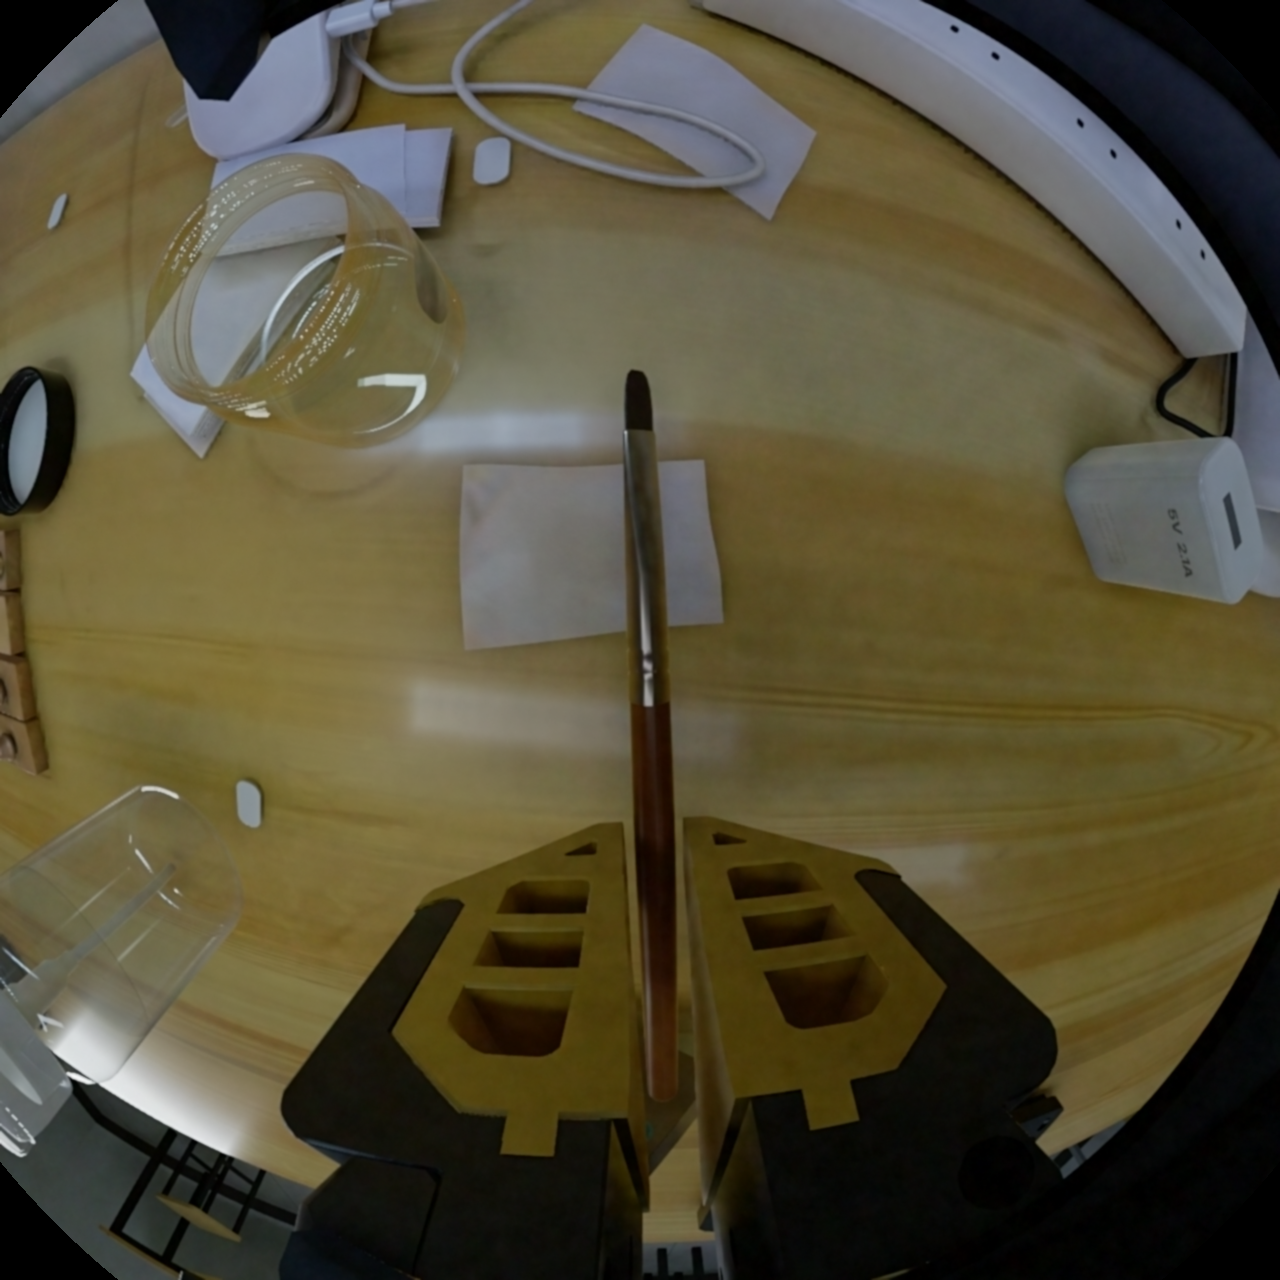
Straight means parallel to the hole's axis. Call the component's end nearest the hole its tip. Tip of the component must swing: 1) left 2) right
1
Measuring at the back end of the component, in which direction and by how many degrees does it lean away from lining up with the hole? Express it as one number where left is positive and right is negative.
+8°
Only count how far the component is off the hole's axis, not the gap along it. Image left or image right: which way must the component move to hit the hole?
Image left
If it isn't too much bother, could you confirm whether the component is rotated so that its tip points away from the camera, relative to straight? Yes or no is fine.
Yes
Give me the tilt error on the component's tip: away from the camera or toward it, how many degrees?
Away from the camera, 5°
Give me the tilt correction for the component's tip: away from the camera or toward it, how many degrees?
Toward the camera, 5°
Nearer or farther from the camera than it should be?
farther
